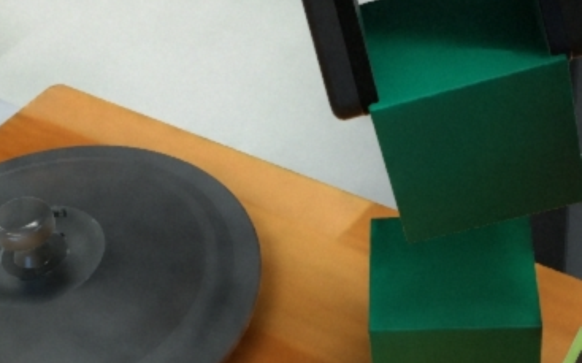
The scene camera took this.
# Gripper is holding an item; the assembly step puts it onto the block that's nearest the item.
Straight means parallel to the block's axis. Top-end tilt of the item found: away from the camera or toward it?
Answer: The top end is tilted 2° toward the camera.
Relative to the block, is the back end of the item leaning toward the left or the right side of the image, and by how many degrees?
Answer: Toward the left side, 9 degrees
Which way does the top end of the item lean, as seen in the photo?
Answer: Left
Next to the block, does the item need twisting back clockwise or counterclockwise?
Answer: clockwise
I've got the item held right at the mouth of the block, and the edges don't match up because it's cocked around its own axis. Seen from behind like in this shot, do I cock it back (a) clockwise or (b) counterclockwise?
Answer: a
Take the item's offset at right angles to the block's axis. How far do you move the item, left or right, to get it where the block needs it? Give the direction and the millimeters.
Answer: 5.1 mm left
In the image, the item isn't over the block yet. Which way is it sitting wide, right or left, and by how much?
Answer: Right, 5.1 mm
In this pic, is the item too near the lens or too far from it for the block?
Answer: Too far
